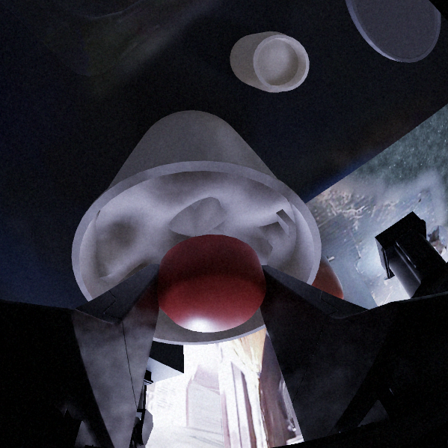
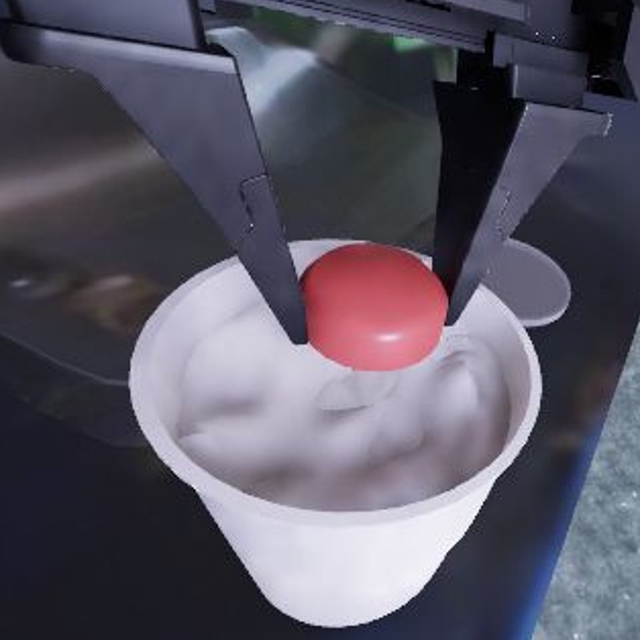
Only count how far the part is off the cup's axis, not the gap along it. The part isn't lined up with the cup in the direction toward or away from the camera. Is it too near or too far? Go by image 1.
Too near
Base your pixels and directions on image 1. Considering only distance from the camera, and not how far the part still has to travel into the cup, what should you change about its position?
Move it farther from the camera
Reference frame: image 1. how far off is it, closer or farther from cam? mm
closer, 8 mm
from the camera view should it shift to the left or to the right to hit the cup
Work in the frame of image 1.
to the left
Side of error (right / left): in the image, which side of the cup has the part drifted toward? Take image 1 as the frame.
Right
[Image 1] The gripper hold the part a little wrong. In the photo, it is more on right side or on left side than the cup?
Right side
